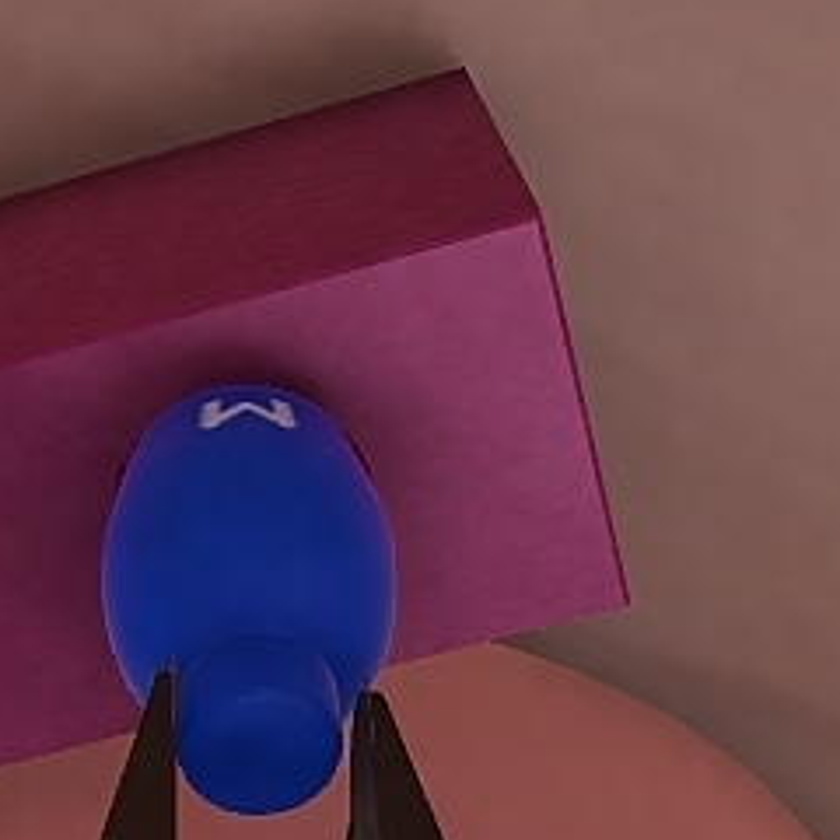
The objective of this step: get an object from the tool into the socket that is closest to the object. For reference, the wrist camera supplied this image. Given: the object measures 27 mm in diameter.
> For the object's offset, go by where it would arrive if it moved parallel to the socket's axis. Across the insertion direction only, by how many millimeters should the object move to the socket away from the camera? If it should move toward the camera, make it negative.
+5 mm
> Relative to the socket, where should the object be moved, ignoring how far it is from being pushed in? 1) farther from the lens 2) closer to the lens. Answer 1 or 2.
1
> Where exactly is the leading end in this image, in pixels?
(242,480)
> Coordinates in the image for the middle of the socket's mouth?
(244,514)
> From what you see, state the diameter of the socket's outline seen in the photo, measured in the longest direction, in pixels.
269
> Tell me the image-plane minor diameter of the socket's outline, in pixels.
228
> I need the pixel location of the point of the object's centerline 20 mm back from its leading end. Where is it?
(250,597)
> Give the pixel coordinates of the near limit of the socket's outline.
(237,395)
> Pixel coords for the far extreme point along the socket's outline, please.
(250,625)
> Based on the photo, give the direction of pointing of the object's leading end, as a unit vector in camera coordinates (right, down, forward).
[-0.05, -0.42, 0.90]
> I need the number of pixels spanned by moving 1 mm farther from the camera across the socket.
8.2
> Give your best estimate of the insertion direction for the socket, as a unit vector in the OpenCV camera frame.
[-0.04, -0.42, 0.91]
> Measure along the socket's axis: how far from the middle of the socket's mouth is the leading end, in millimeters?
1 mm
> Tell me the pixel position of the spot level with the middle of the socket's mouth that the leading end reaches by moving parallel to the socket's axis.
(242,474)
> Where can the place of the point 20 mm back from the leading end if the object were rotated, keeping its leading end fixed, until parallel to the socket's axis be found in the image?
(249,595)
